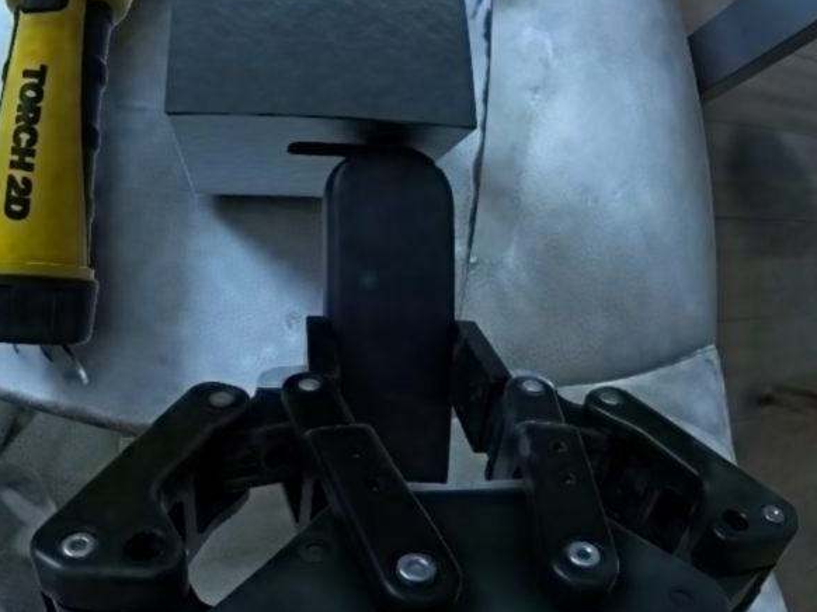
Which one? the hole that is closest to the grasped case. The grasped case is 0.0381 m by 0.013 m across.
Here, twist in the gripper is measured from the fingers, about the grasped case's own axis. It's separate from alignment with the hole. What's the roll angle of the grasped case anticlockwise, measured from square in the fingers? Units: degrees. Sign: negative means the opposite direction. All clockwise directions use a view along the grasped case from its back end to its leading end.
-6
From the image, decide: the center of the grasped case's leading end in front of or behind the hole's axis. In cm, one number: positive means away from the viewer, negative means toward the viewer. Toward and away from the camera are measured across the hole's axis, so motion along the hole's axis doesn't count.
-0.56
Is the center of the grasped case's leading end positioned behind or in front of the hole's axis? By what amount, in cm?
0.56 cm in front
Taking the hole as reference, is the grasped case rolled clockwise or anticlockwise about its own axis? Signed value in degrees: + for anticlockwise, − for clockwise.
-3
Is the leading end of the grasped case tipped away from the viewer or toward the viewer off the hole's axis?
Toward
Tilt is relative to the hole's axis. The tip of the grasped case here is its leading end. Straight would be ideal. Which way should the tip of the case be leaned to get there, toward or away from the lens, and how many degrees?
Away from the lens, 3°
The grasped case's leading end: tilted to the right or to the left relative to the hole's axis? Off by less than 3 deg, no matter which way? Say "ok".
ok
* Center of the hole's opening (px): (351,150)
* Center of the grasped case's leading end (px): (387,147)
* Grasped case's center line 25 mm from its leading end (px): (388,231)
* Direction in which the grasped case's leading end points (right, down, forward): [0.00, -1.00, -0.02]
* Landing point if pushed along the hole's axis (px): (387,145)
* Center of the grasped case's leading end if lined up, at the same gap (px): (351,152)
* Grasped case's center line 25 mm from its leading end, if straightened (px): (388,231)
